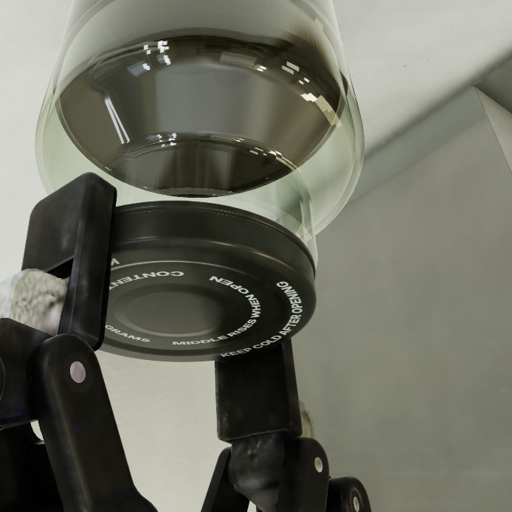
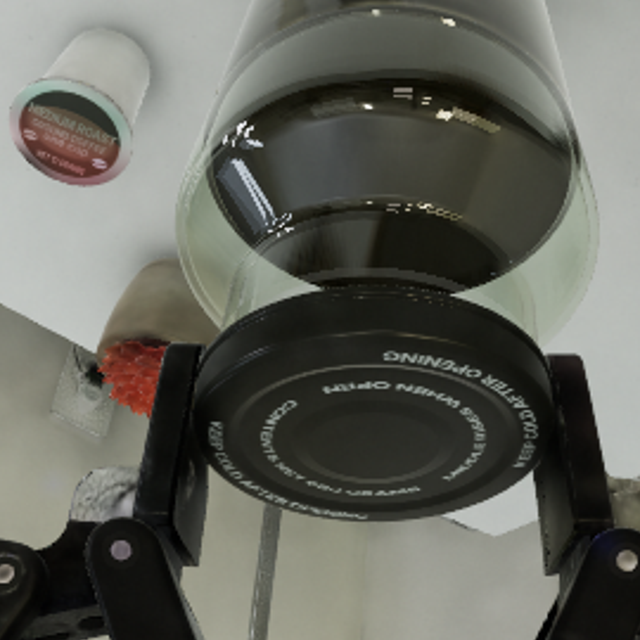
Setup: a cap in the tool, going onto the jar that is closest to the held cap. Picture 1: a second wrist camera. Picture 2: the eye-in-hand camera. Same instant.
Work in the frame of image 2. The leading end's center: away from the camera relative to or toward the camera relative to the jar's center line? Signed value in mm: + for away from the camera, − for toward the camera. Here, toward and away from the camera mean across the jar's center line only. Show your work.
Image 2: leading end at (373, 403), jar at (377, 379)
Image 1: leading end at (174, 278), jar at (191, 266)
Let g be the gap along the axis, d the offset away from image 2's camera, and s the offset to the right in image 2
s ≈ -0.4 mm
In image 2 it looks 4.6 mm out along the axis: 0.82 g + 0.58 d = 4.6
In image 1 it looks -4.0 mm across the axis (right is positive): -0.77 d + 0.63 s = -4.0
Solving: g = 2.2 mm, d = 4.9 mm
=> +4.9
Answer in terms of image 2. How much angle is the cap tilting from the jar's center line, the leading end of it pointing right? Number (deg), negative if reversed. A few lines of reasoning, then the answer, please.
Leading end at (373, 403)
10 mm back along its center line: (373, 449)
If it were straight, that would be at (370, 449)
The difference has a component of 3.2 px right
At about 5.53 px/mm, that's 3.2 / 5.53 = 0.6 mm
Its back end leans asin(0.6 / 10) = 3° that way, so its leading end points left
=> -3
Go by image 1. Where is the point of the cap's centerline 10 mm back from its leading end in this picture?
(174, 315)
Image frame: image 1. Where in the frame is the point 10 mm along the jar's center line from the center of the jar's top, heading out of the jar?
(190, 301)
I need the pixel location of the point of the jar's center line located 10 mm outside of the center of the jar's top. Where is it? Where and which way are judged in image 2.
(373, 425)
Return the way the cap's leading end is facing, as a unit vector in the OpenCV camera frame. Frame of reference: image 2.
[0.01, -0.73, 0.68]
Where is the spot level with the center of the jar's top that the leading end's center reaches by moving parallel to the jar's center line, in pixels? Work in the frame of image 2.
(374, 394)
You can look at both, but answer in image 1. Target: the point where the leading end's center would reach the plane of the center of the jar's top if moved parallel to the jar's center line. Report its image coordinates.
(174, 271)
